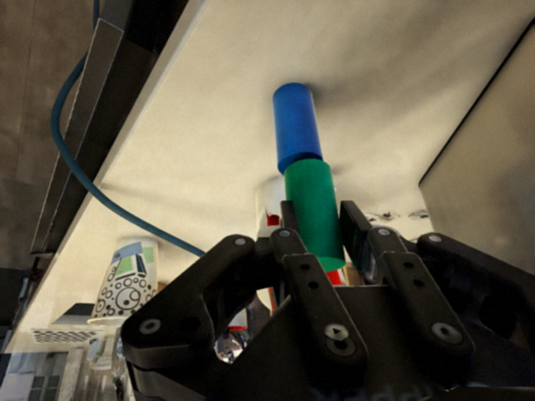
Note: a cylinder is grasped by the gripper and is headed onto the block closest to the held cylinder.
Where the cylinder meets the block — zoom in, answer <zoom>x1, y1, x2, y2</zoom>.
<zoom>220, 140, 370, 290</zoom>
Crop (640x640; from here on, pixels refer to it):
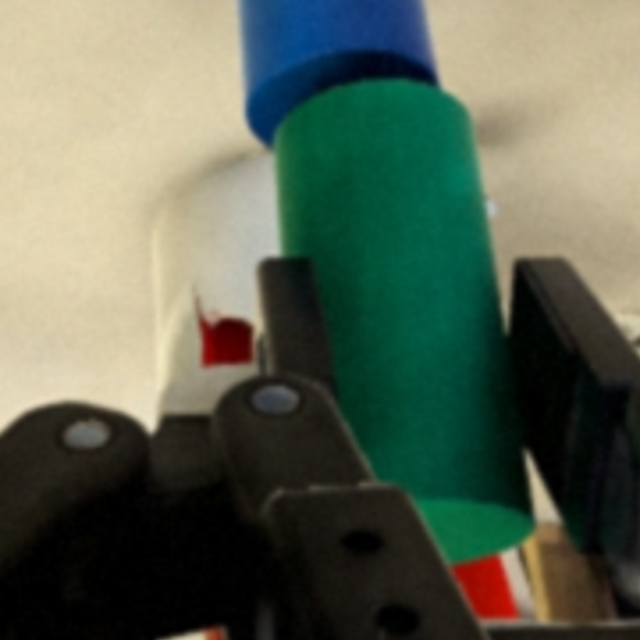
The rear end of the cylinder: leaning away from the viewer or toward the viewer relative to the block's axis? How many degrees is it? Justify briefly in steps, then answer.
If it were straight, the cylinder would be seen about 57° from end-on
It's seen about 57° from end-on
Its rear end leans 57 - 57 = 0°
Answer: 0°
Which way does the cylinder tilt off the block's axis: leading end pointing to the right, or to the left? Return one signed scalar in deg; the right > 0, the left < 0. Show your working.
Leading end at (372, 136)
50 mm back along its center line: (408, 458)
If it were straight, that would be at (416, 459)
The difference has a component of 8.0 px to the left
At about 7.76 px/mm, that's 8.0 / 7.76 = 1.0 mm
Its rear end leans asin(1.0 / 50) = 1° that way, so its leading end points to the right
Answer: 1
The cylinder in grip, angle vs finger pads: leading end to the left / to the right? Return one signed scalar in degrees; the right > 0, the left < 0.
-1
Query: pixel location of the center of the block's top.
(343, 110)
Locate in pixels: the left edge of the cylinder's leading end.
(273, 149)
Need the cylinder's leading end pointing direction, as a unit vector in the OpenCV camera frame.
[-0.03, -0.88, 0.48]
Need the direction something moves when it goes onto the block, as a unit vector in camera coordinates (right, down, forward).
[-0.05, -0.88, 0.47]
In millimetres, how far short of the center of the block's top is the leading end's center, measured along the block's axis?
5.3 mm
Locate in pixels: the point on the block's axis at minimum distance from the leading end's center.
(346, 139)
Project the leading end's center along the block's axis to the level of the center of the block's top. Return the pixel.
(368, 107)
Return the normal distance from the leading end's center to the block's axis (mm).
3.8
